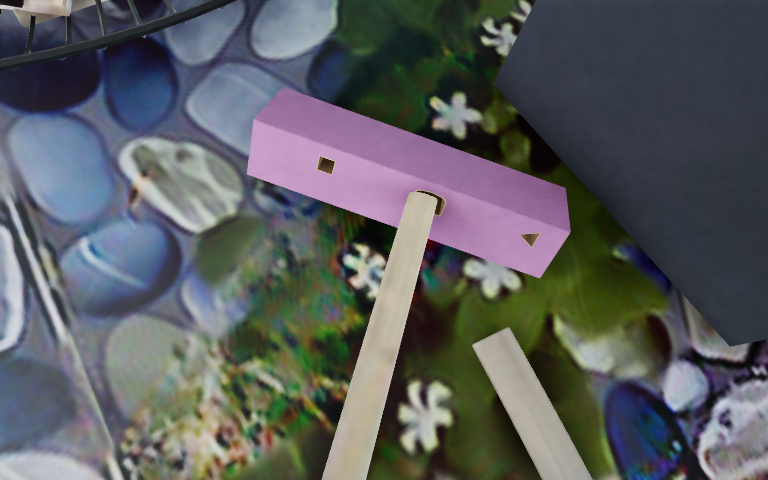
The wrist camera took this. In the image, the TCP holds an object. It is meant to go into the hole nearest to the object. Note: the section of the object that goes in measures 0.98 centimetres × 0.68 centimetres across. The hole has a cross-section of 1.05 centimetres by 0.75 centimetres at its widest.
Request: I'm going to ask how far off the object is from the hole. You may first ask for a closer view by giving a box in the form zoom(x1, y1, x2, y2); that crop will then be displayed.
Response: zoom(340, 140, 500, 300)
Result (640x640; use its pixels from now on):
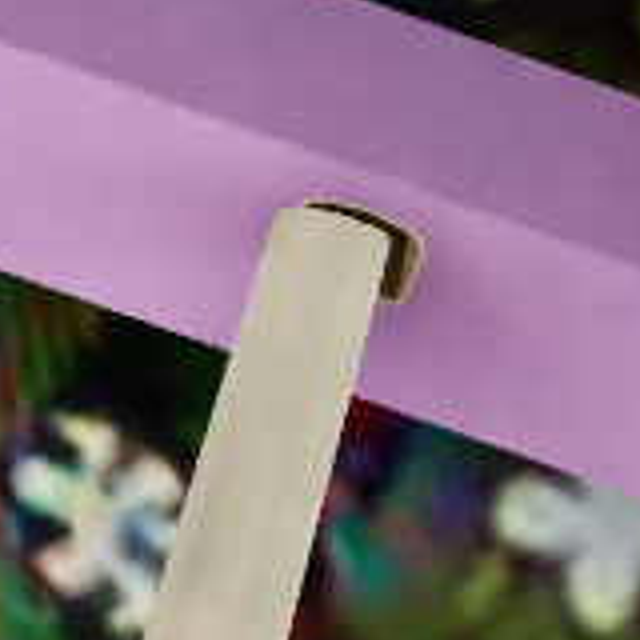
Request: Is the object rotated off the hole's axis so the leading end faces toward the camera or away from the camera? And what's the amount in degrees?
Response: Toward, 12°
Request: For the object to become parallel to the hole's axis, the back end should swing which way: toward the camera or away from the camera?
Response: Toward
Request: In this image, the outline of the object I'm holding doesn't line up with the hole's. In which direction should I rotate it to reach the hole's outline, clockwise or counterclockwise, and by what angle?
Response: Clockwise, 6°.
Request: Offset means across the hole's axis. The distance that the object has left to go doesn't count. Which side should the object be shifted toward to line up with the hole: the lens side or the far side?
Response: the far side
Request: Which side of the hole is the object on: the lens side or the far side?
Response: the lens side
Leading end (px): (330, 235)
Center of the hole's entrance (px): (354, 247)
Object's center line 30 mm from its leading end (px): (252, 519)
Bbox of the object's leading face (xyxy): [269, 200, 390, 275]
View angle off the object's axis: 46°
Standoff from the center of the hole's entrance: 2.1 mm
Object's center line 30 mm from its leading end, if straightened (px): (269, 462)
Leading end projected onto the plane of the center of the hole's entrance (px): (334, 221)
